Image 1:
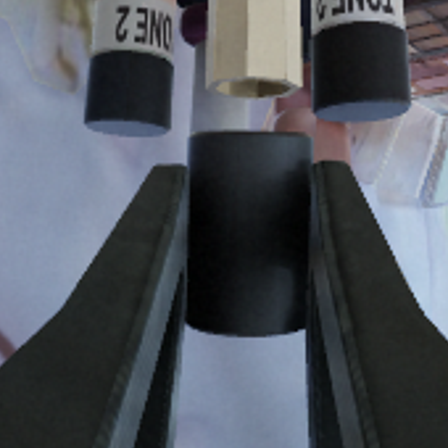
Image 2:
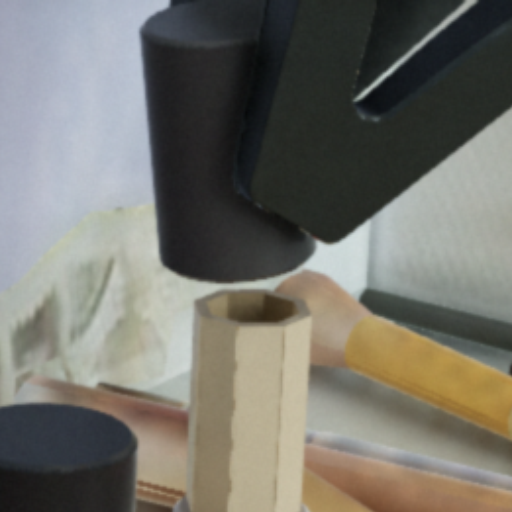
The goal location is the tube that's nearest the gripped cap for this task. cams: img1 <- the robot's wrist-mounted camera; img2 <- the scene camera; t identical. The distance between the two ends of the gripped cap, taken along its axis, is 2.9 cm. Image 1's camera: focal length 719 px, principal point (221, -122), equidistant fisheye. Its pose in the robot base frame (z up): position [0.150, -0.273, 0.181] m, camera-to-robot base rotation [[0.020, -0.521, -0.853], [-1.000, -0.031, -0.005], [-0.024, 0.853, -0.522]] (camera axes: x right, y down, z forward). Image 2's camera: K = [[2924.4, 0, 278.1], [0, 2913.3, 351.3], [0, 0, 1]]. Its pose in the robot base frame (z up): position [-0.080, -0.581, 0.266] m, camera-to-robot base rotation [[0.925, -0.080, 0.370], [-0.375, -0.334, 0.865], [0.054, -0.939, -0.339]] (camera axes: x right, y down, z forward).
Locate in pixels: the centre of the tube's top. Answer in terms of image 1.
(253, 89)
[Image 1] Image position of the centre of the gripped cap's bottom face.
(250, 134)
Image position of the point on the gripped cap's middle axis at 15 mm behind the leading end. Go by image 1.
(248, 233)
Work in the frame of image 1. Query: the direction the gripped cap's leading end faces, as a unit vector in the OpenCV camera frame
[0.02, -0.91, 0.40]
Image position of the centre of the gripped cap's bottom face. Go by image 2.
(238, 256)
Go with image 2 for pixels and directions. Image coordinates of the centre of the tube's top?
(253, 307)
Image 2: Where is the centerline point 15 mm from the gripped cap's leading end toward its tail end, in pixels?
(229, 135)
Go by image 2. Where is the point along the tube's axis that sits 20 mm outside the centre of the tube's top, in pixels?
(261, 145)
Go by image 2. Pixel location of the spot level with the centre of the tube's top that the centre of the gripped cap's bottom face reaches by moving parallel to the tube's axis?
(235, 308)
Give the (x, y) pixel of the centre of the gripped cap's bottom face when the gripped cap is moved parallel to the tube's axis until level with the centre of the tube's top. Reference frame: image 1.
(251, 92)
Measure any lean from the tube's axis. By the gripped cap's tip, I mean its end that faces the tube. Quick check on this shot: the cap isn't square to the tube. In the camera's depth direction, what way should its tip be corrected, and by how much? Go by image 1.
Away from the camera, 8°
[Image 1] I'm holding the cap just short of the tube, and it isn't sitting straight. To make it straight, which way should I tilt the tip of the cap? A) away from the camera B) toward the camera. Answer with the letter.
A
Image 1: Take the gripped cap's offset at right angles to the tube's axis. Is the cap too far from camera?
Yes
